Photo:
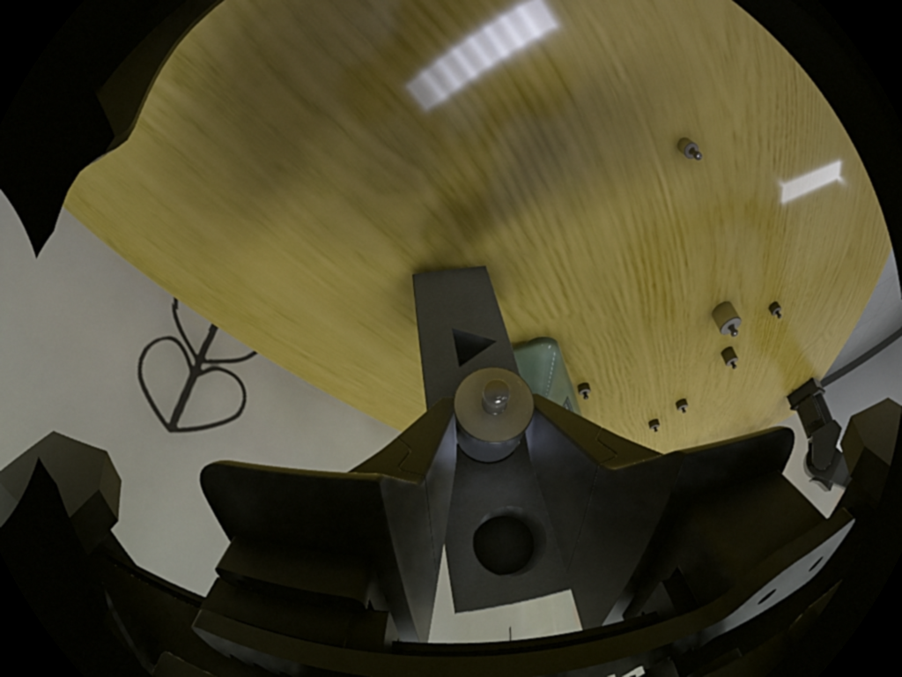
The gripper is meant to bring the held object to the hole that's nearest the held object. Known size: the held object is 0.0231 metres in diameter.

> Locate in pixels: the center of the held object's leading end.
(488, 429)
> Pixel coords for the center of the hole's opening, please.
(487, 432)
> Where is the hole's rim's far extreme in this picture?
(492, 403)
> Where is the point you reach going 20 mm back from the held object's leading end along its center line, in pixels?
(492, 411)
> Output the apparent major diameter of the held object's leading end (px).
65 px
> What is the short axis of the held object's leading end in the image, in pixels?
62 px
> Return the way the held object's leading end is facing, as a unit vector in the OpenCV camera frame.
[0.04, 0.52, 0.85]
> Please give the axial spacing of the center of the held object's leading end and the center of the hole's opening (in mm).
7.6 mm
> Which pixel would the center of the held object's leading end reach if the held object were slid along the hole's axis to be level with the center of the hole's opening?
(486, 437)
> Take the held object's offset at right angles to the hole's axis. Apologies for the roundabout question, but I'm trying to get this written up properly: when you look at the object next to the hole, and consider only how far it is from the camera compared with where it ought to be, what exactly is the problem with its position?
It's too close to the camera
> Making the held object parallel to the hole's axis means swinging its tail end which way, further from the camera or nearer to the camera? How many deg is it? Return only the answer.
further, 6°
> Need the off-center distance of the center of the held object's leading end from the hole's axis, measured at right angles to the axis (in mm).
2.2 mm
